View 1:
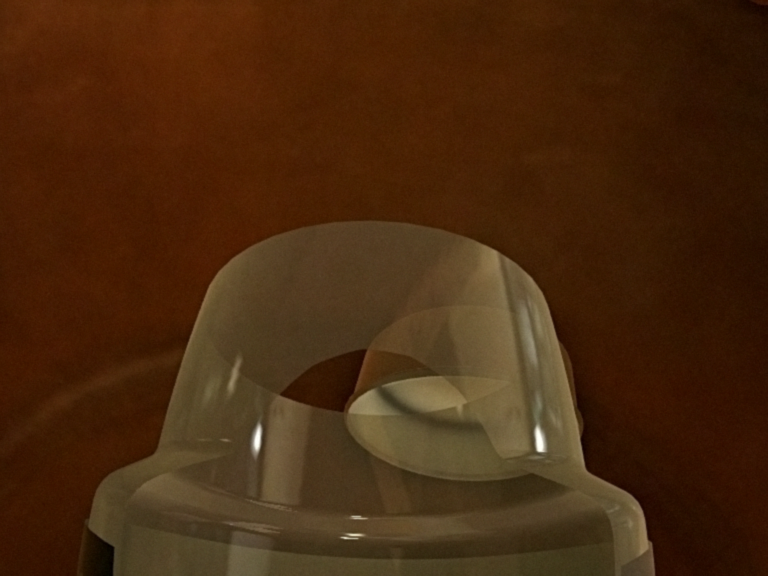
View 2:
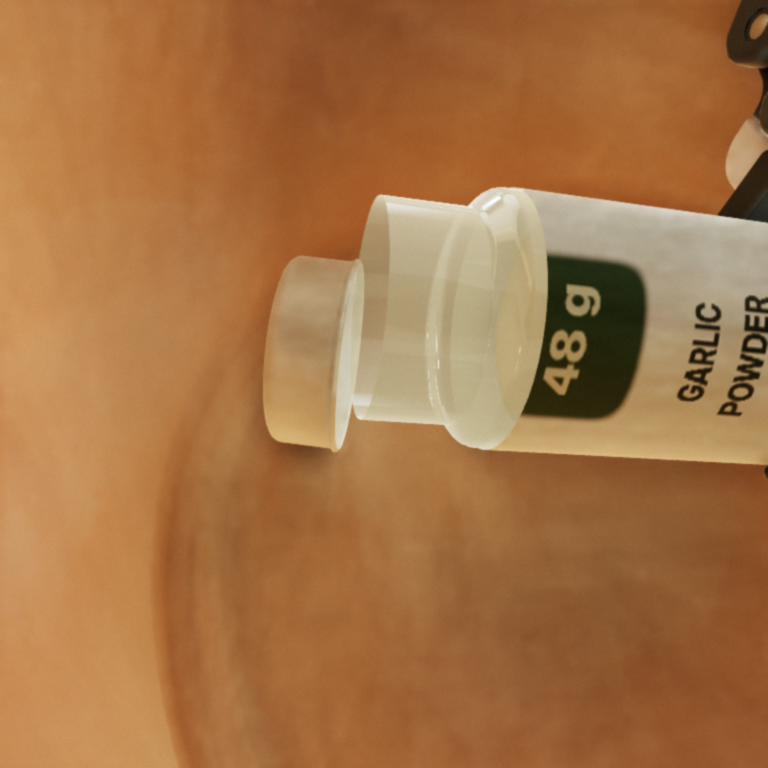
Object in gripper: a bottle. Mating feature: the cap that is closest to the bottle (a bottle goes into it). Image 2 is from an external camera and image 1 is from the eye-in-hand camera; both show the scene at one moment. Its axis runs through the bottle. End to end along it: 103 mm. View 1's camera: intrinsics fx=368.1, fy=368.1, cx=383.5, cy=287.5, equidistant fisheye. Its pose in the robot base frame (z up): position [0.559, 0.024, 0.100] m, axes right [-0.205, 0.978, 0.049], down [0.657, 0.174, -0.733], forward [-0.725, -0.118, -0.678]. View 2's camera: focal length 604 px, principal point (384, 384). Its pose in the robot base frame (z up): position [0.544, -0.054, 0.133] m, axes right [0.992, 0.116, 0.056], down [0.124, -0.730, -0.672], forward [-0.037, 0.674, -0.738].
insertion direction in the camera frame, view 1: [0.20, -0.66, 0.73]
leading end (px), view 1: (374, 356)
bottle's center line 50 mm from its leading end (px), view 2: (643, 335)
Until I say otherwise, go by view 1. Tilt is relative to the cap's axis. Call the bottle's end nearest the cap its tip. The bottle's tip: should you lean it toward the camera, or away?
away
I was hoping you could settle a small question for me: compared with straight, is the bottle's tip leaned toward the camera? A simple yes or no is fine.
Yes
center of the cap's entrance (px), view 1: (461, 440)
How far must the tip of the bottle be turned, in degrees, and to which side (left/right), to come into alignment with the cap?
10 degrees, right
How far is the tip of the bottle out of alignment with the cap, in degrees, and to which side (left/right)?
10 degrees, left
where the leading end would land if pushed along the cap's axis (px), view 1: (384, 322)
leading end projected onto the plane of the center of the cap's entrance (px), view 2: (337, 305)
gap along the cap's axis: 5 mm
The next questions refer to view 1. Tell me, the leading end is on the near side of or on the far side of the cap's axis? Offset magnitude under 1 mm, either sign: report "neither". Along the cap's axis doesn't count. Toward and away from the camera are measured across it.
near side
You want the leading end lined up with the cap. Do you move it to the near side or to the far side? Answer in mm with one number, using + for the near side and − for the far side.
-27
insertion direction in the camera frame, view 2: [-0.99, -0.12, 0.04]
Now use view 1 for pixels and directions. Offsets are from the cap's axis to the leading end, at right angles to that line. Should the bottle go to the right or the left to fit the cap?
It should go to the right.
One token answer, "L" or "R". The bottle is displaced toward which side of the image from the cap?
L
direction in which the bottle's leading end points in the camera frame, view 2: [-0.98, -0.07, -0.19]
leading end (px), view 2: (366, 309)
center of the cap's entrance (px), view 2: (349, 356)
